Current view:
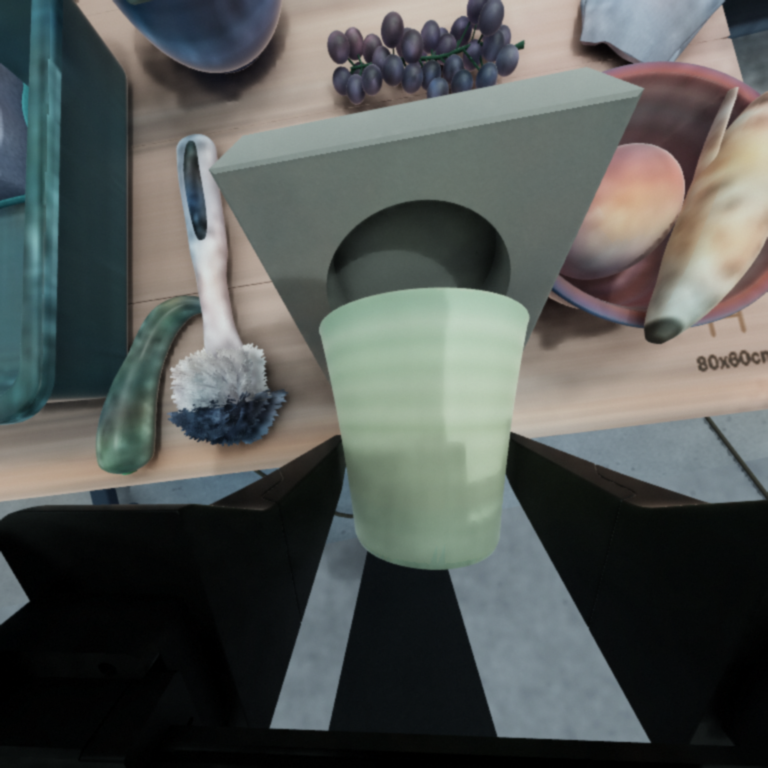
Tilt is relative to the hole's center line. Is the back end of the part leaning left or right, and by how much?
Left, 3°
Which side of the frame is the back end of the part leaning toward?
Left
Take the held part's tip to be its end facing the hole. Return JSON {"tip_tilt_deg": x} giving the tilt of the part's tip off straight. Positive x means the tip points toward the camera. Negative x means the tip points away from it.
{"tip_tilt_deg": 27}
